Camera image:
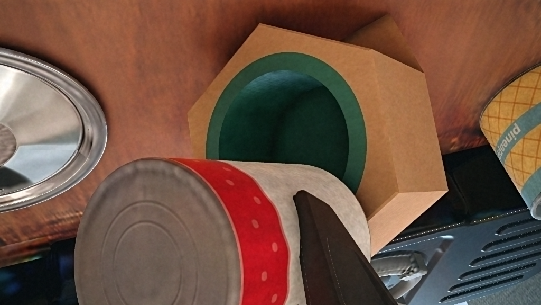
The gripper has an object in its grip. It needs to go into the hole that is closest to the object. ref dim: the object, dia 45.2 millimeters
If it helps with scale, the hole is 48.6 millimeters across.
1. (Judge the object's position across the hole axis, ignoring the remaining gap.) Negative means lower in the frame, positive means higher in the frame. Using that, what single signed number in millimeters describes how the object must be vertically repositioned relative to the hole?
+28.6 mm
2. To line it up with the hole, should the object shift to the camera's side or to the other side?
the other side
